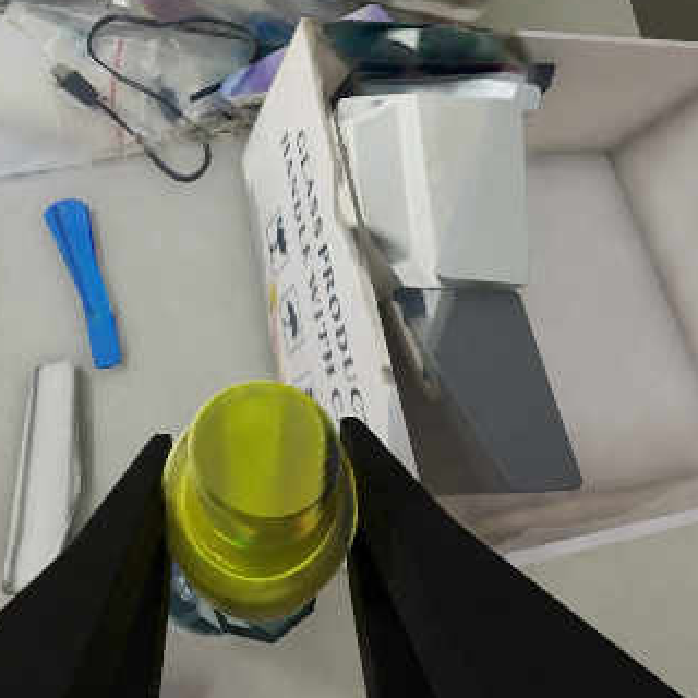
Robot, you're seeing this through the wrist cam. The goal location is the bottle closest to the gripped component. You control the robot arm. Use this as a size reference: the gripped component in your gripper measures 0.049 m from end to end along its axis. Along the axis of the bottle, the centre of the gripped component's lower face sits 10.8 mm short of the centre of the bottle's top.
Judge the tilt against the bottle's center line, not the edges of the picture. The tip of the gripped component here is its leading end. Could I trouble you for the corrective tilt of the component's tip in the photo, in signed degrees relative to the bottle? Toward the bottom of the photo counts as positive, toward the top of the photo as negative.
-9°
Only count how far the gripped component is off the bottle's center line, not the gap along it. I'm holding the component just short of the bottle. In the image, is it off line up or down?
up
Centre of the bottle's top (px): (263, 568)
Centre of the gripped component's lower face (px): (255, 523)
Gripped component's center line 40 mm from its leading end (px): (262, 467)
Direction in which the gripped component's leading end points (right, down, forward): [-0.03, 0.56, 0.83]
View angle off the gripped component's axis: 9 deg
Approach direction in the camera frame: [-0.27, 0.42, 0.87]
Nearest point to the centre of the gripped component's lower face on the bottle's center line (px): (280, 572)
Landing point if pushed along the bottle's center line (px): (240, 522)
